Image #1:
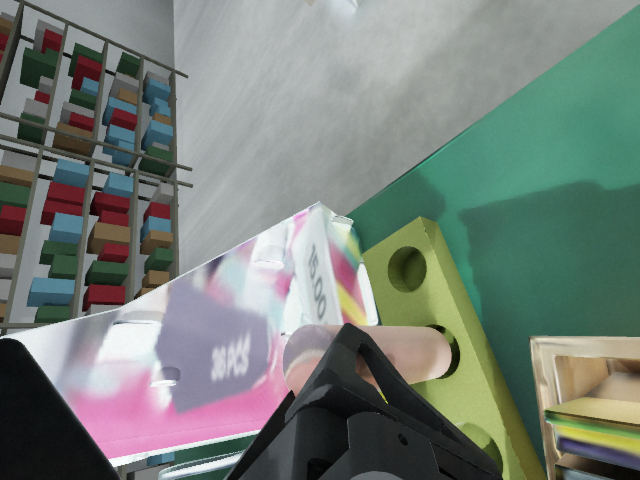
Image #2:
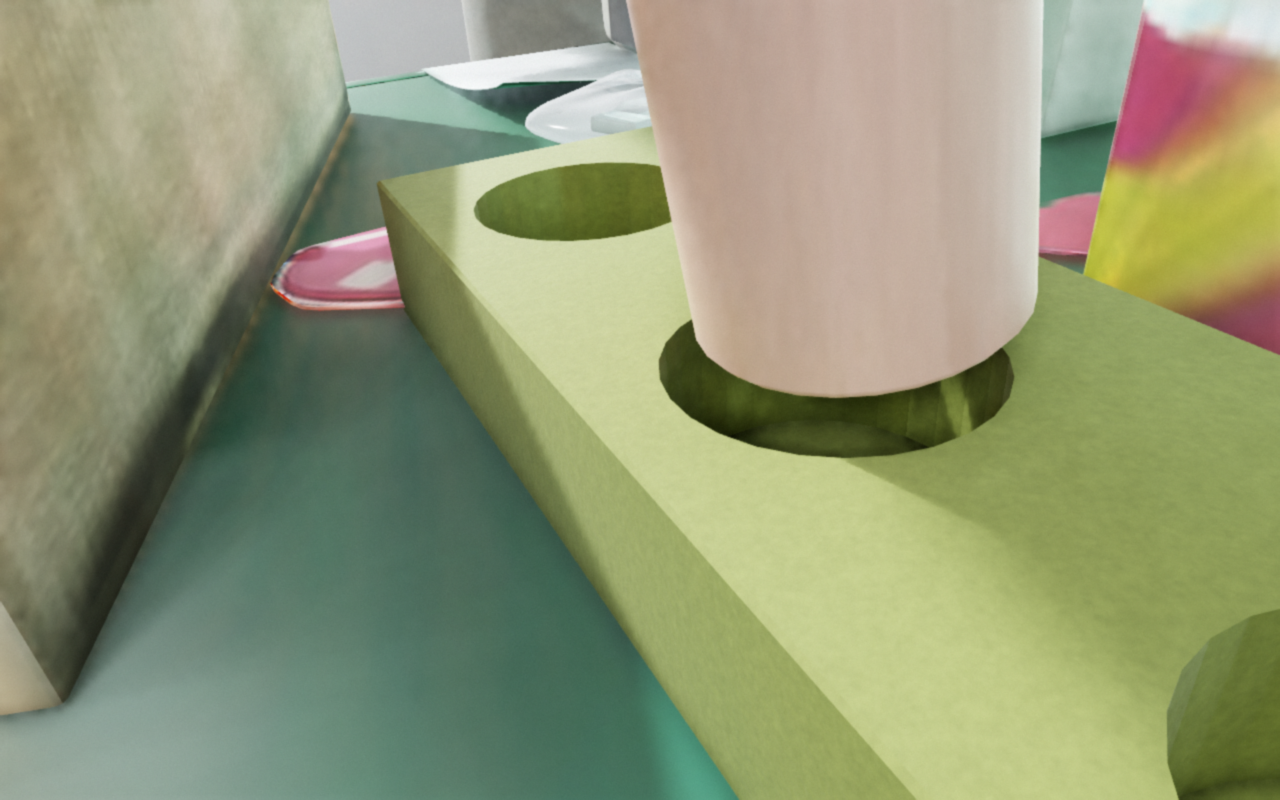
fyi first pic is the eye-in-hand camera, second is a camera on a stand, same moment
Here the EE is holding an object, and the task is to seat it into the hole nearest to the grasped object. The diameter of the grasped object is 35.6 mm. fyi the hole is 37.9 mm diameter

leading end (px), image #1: (427, 352)
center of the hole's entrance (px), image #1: (435, 351)
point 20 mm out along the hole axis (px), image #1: (419, 352)
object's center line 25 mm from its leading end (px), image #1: (411, 353)
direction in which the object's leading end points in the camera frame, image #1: [0.65, 0.19, 0.74]
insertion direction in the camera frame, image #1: [0.75, 0.16, 0.64]
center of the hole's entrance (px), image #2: (830, 359)
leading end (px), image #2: (858, 309)
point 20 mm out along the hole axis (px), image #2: (838, 182)
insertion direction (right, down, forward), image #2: [0.06, 0.85, 0.52]
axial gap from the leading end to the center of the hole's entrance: 5 mm
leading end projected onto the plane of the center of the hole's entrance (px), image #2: (855, 352)
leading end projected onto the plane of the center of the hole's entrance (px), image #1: (431, 352)
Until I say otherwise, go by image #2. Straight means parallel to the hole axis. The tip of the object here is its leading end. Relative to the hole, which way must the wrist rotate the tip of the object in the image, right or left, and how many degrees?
Left, 7.8 degrees
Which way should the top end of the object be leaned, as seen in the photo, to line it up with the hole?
Right
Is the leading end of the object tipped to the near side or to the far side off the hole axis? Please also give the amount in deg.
3.5° to the far side
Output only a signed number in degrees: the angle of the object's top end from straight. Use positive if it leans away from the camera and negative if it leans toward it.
-3.5
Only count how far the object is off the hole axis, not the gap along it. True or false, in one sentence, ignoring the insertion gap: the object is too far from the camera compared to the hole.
True, it is too far from the camera.
